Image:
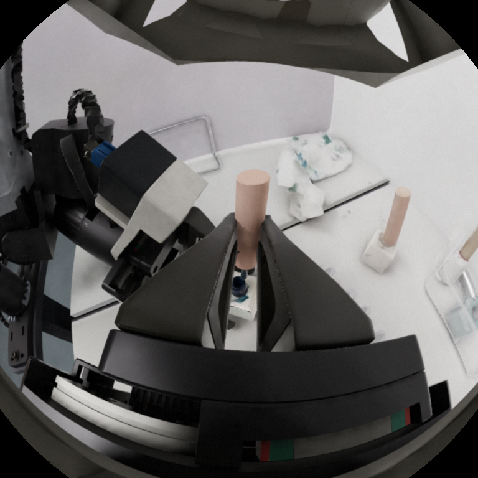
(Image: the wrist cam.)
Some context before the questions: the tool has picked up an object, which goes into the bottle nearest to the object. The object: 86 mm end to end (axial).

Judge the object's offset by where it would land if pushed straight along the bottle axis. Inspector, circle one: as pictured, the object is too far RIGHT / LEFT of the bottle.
Right
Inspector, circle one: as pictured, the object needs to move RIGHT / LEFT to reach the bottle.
Left
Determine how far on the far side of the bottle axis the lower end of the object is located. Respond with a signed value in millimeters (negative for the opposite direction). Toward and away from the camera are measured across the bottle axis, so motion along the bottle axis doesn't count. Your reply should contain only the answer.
1.7
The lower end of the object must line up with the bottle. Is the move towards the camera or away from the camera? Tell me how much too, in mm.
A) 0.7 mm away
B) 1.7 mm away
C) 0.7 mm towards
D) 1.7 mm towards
D
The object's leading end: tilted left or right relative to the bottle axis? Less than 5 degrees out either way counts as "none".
left
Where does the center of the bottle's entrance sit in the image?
(237, 282)
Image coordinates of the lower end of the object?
(243, 277)
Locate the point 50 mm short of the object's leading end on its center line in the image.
(248, 233)
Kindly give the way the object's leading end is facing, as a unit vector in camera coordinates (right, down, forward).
[-0.03, 0.62, 0.79]
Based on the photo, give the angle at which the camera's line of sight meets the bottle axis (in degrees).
26 degrees
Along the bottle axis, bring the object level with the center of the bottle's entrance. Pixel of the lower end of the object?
(243, 278)
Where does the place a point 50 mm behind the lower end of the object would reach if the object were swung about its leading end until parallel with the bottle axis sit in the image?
(235, 234)
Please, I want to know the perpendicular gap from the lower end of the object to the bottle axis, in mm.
5.4 mm
